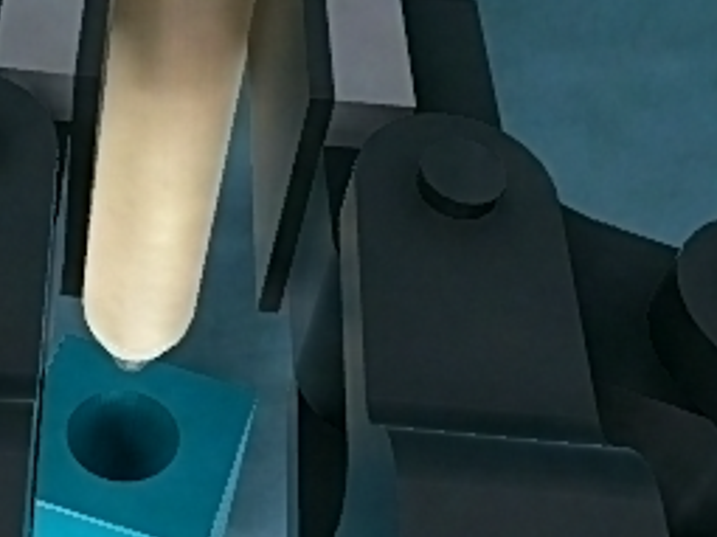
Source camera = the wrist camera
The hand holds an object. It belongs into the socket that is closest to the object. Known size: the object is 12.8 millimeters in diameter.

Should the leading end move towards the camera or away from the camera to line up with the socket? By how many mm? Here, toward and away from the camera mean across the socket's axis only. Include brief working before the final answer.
Leading end at x=130, y=361, socket at x=123, y=434
Gap along the axis ≈ 11.9 mm
Pushed straight in, it lands at x=122, y=421
Its miss has a component of 13.4 px away from the camera
Scale that way ≈ 6.34 px/mm
Offset = 13.4 / 6.34 = 2.1 mm
Answer: 2.1 mm towards
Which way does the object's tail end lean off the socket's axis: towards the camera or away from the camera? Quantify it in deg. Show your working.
If it were straight, the object would be seen about 40° from end-on
It's seen about 31° from end-on
Its tail end leans 40 - 31 = 9° towards the camera, so its leading end points away from the camera
Answer: 9° towards
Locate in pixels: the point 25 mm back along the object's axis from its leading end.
x=147, y=241
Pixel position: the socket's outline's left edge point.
x=66, y=427
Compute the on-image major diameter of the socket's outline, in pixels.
114
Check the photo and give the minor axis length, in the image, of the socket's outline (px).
92
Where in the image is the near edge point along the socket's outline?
x=116, y=481
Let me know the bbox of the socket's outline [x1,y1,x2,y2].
[66, 389, 179, 482]
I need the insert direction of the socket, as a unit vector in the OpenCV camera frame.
[-0.14, 0.72, 0.68]
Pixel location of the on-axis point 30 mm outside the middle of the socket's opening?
x=146, y=271
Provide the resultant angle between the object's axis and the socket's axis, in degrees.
9
